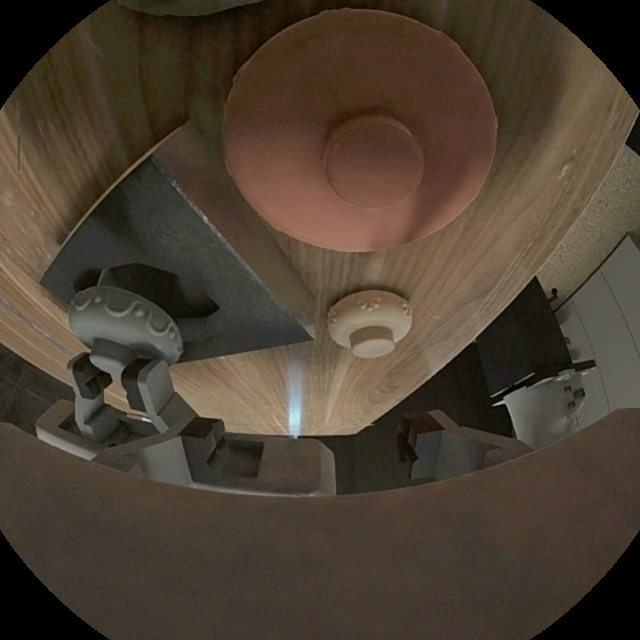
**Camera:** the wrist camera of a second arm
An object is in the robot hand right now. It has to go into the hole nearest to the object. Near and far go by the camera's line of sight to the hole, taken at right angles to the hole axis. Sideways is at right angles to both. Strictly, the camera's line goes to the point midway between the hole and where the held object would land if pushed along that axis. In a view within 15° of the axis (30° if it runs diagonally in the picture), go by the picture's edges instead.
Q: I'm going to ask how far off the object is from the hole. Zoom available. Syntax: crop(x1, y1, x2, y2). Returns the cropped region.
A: crop(0, 190, 310, 500)
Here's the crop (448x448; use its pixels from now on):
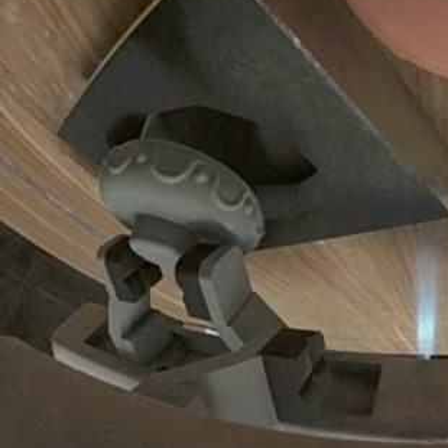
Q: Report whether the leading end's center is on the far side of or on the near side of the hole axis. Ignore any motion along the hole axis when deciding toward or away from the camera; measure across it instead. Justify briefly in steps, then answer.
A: Leading end at (186, 185), hole at (227, 173)
Gap along the axis ≈ 3.7 mm
Pushed straight in, it lands at (190, 175)
Its miss has a component of 15.5 px to the far side
Scale that way ≈ 1.32 px/mm
Offset = 15.5 / 1.32 = 11.7 mm
So: far side
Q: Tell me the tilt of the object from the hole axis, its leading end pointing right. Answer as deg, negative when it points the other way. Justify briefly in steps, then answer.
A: Leading end at (186, 185)
20 mm back along its center line: (169, 239)
If it were straight, that would be at (169, 239)
The difference has a component of 0.6 px left
At about 2.92 px/mm, that's 0.6 / 2.92 = 0.2 mm
Its tail end leans asin(0.2 / 20) = 1° that way, so its leading end points right
So: 1
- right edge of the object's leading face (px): (257, 212)
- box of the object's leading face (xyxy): [119, 134, 259, 222]
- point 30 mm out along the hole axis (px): (202, 261)
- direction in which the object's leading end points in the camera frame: [-0.01, -0.85, 0.52]
